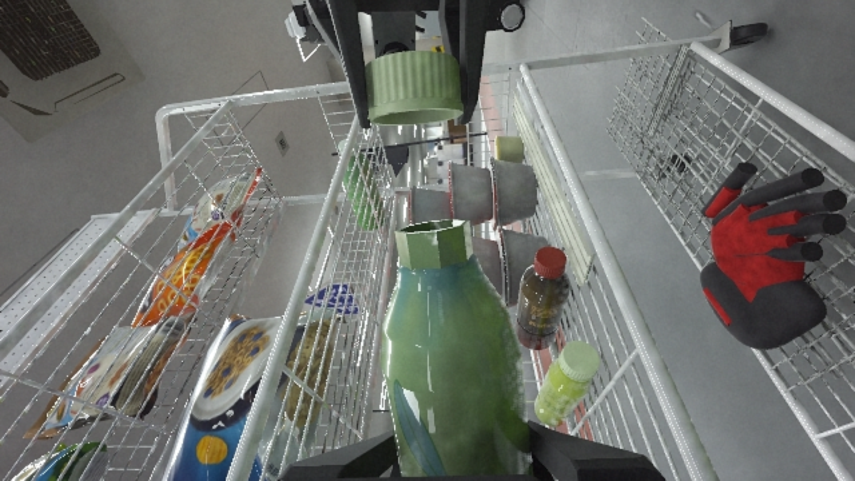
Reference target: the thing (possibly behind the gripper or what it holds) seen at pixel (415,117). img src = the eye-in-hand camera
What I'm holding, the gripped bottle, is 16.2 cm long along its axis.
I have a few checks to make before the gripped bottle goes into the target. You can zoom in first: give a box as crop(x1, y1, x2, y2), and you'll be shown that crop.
crop(210, 0, 690, 480)
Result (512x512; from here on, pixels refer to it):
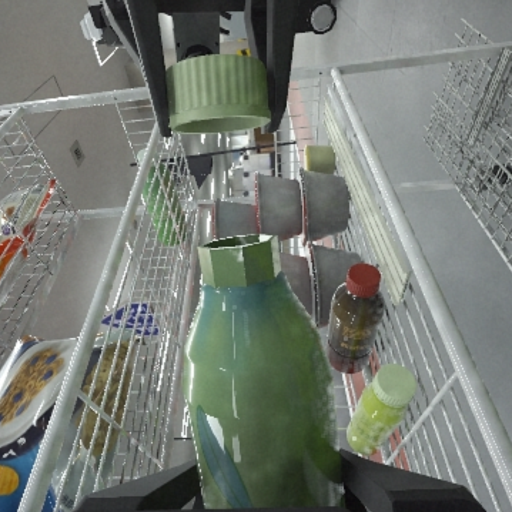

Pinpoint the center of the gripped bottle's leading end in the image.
[237, 240]

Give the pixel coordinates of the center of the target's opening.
[219, 125]

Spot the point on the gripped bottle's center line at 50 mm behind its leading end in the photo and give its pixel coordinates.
[256, 377]

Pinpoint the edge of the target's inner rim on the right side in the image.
[264, 121]

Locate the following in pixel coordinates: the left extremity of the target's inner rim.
[174, 129]

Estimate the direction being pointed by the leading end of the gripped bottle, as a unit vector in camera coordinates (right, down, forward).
[-0.14, -0.97, -0.18]

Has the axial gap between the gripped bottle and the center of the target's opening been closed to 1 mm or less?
No

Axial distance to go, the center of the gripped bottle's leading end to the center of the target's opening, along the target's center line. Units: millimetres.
36.9 mm

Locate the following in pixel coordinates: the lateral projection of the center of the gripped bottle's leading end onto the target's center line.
[230, 241]

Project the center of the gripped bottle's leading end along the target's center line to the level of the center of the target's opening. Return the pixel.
[227, 124]

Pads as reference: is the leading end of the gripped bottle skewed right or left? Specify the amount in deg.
Left, 1 deg

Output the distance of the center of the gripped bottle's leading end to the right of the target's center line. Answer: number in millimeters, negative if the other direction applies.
2.4

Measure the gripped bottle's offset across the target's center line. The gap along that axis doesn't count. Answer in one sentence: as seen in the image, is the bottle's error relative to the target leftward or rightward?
Its error is rightward.

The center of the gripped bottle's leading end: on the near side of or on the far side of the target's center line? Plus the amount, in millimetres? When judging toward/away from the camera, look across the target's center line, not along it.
Unclear from this view: probably between 2.0 mm to the near side and 10.0 mm to the far side. I'd look again from closer, or from another side.
